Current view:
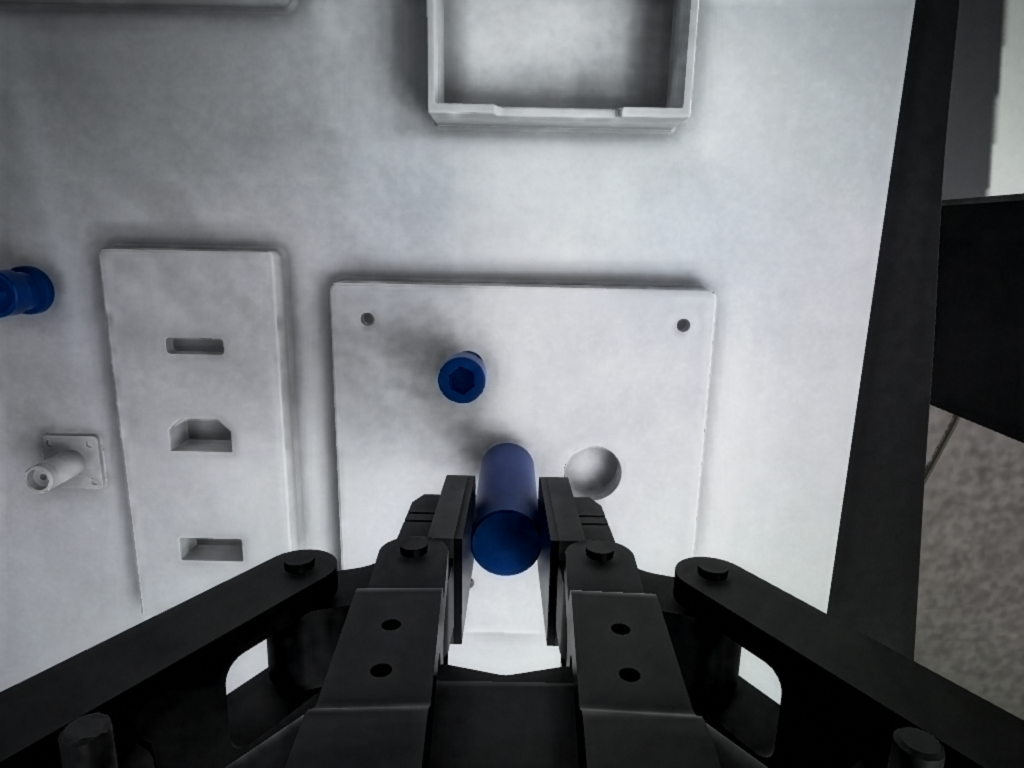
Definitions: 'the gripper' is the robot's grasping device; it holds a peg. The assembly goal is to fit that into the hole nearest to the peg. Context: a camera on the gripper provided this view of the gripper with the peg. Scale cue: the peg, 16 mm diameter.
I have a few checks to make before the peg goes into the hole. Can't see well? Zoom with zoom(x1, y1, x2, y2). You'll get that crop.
zoom(330, 280, 720, 670)
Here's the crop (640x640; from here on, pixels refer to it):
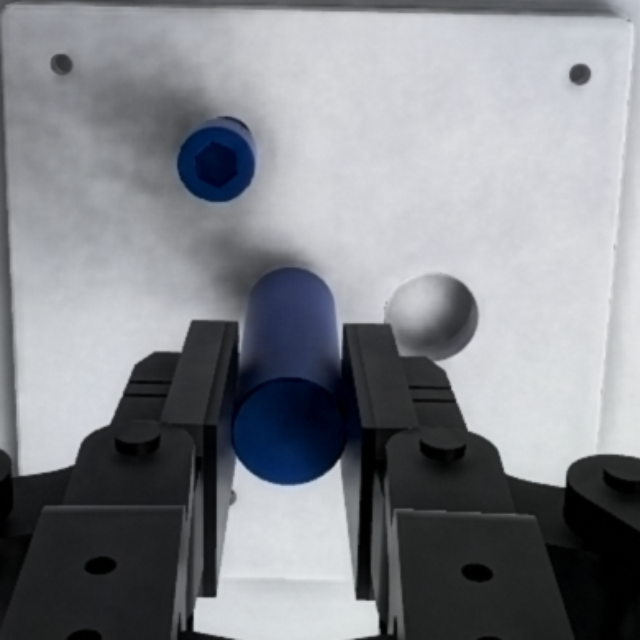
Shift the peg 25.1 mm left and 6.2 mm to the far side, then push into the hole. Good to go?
No. That move goes the wrong way. Shift the peg 25.1 mm right and 6.2 mm to the far side. Then push it straight in.
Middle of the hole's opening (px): (430, 317)
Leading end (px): (290, 308)
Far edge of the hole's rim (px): (435, 361)
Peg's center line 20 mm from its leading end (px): (290, 351)
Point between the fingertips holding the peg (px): (289, 403)
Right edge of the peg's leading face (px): (334, 303)
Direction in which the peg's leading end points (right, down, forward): [0.00, -0.22, 0.98]
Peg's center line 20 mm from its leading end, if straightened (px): (288, 352)
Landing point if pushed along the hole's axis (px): (291, 303)
